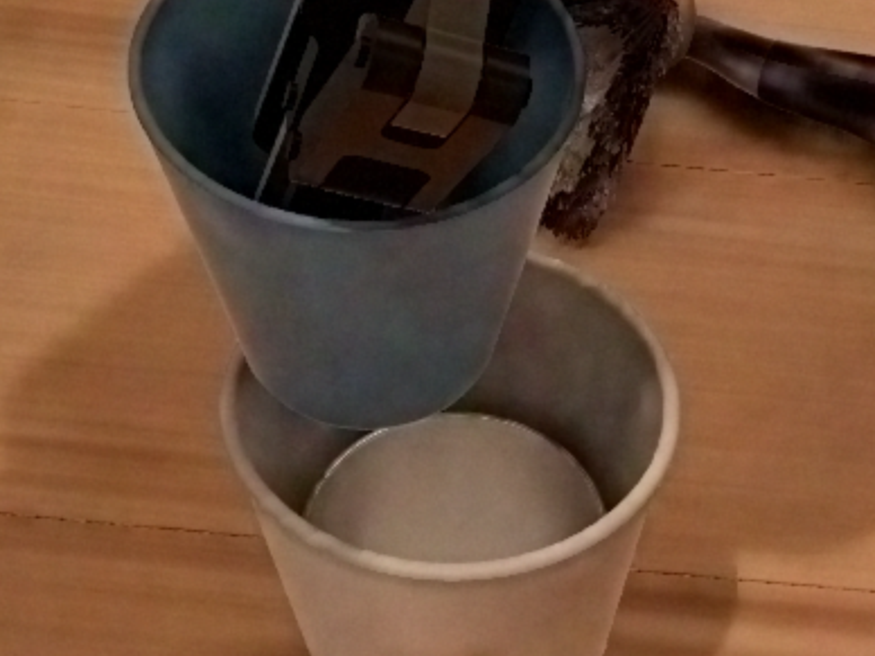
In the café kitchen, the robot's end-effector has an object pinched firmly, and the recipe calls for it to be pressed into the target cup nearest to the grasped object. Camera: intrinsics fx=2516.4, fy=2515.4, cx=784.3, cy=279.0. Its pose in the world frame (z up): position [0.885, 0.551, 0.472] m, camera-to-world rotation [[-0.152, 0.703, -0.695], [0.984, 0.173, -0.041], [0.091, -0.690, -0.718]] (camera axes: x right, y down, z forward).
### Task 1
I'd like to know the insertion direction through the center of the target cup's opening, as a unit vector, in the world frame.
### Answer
[0.00, 0.00, -1.00]

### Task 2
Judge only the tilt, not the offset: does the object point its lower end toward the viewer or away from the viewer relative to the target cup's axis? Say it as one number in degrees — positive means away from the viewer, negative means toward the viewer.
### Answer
3.1

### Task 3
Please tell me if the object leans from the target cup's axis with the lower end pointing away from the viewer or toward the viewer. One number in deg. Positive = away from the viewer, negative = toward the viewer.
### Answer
3.1

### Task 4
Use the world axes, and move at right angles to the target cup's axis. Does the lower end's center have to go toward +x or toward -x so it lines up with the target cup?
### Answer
+x
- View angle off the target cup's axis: 41.0 deg
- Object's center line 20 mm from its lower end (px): (367, 272)

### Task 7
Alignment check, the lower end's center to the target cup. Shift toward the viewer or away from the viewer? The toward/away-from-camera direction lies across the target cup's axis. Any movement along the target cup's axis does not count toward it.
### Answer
Toward

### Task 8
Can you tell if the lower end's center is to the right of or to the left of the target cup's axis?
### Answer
Left

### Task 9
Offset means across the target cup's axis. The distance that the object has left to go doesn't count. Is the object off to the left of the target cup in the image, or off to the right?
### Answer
It's off to the left.

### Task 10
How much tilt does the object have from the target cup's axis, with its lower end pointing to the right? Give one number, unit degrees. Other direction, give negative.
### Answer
-0.4
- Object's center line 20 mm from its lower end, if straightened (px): (367, 268)
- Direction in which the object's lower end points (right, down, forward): [-0.10, 0.65, 0.75]
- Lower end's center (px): (369, 335)
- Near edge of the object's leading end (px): (370, 433)
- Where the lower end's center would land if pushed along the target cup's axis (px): (370, 356)
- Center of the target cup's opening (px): (451, 397)

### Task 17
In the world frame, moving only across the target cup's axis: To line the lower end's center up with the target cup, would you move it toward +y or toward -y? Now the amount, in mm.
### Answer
19.1 mm +y
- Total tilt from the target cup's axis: 3.2 deg
